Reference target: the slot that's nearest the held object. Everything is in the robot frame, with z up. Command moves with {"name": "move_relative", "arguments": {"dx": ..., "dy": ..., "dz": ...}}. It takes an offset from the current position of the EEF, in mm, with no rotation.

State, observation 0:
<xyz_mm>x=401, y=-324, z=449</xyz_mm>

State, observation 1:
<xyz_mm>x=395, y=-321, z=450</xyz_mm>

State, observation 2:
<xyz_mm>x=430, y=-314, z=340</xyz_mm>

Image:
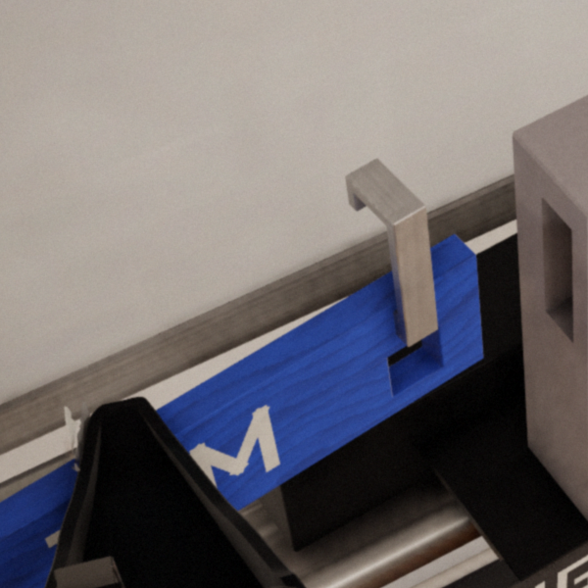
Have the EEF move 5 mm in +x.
{"name": "move_relative", "arguments": {"dx": 5, "dy": 0, "dz": 0}}

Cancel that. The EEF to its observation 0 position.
{"name": "move_relative", "arguments": {"dx": -29, "dy": -10, "dz": 109}}
